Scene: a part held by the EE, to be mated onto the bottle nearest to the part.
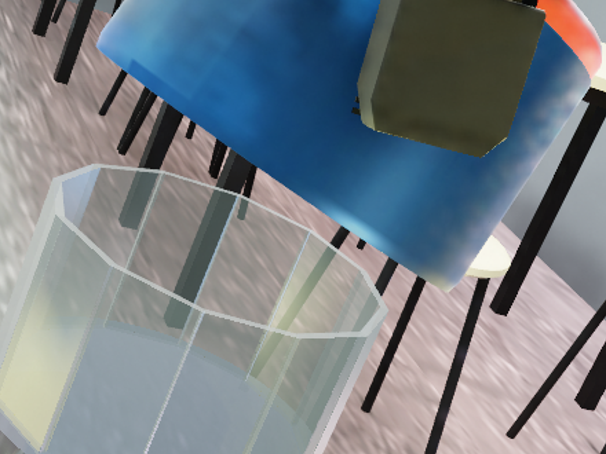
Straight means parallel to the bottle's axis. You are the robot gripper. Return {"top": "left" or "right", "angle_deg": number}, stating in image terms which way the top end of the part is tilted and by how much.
{"top": "right", "angle_deg": 12}
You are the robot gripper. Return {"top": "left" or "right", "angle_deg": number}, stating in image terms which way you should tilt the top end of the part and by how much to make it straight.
{"top": "left", "angle_deg": 12}
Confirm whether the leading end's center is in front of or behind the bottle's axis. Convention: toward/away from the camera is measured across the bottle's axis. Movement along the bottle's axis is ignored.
In front
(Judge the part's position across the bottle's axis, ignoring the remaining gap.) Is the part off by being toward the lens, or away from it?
Toward the lens, 9.5 mm.
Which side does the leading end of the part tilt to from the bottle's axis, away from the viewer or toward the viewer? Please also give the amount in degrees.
Toward, 14 degrees
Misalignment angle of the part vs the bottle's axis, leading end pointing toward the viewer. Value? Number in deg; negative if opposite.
14
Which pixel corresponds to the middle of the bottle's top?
(224, 245)
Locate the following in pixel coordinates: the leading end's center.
(275, 169)
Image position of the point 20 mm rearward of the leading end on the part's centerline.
(353, 57)
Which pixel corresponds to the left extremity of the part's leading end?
(96, 45)
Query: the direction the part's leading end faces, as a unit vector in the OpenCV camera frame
[-0.57, 0.82, 0.06]
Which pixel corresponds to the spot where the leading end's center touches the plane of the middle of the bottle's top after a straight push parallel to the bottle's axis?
(232, 271)
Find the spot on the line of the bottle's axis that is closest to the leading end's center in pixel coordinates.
(264, 147)
